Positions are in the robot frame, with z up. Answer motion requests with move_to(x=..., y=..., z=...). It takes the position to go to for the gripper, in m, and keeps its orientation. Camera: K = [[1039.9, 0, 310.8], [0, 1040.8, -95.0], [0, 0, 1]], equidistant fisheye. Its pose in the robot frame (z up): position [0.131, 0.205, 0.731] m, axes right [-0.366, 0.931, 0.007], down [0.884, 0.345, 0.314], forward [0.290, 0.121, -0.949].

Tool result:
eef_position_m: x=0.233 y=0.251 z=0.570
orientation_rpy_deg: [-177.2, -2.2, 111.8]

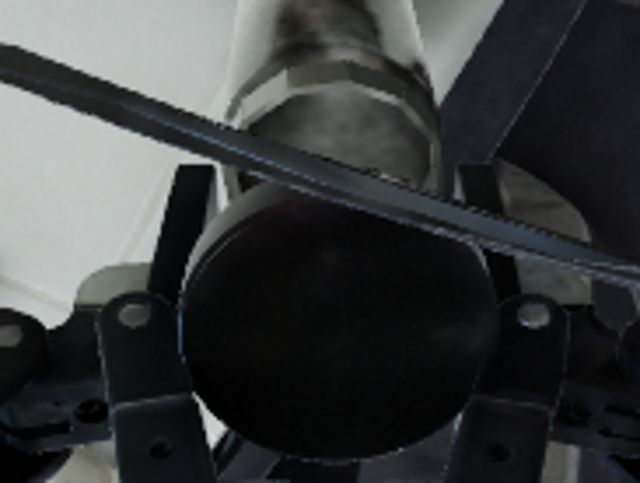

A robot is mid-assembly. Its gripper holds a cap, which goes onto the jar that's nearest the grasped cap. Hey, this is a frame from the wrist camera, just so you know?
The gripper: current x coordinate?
0.233
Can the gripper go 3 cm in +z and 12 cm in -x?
move_to(x=0.113, y=0.251, z=0.600)
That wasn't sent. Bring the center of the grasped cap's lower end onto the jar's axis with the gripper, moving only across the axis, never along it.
move_to(x=0.233, y=0.251, z=0.570)
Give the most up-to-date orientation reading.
[-177.2, -2.2, 111.8]
